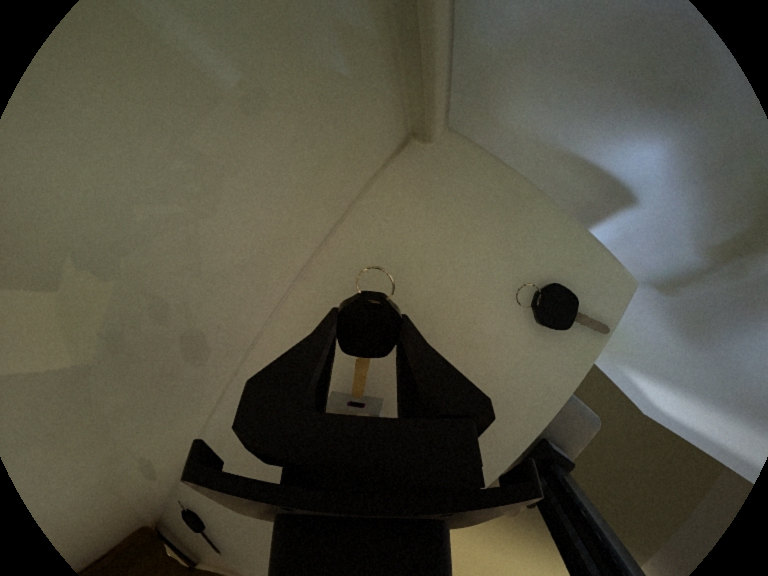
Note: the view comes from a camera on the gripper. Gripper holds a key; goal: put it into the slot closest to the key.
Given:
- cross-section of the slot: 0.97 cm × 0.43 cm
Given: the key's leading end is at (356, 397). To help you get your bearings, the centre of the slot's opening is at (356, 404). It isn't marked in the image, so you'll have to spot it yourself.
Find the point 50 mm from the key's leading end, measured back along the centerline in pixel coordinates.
(366, 337)
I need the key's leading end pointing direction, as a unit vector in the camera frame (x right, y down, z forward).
[-0.16, 0.87, 0.46]
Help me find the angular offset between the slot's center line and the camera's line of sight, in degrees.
50.5°
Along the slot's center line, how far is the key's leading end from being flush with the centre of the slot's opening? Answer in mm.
7.8 mm
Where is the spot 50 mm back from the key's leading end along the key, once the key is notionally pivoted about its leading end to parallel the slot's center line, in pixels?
(355, 327)
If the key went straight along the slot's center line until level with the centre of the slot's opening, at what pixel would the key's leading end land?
(357, 406)
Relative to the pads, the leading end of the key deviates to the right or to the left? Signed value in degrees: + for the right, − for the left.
-2.0
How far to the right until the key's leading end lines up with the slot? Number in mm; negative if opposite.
-0.5
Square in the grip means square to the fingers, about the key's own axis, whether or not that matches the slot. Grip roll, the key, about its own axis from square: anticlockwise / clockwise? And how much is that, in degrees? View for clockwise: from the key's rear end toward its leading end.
Can't tell exactly from this view: somewhere between 9.0° clockwise and 22.0° anticlockwise. A closer look or another angle would help.
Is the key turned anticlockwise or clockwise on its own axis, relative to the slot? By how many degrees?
Unclear from this view: somewhere between 2.0° clockwise and 29.0° anticlockwise. A closer look or another angle would help.
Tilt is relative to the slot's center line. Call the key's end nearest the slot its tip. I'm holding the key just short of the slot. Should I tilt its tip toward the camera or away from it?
Toward the camera.
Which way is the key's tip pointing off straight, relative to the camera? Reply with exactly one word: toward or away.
away
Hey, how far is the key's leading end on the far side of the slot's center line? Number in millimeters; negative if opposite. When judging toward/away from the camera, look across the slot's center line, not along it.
-2.4
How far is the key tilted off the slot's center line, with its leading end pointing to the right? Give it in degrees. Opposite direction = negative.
-6.8
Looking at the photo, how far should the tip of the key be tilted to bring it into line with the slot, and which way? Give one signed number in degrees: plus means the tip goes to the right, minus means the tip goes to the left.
6.8°
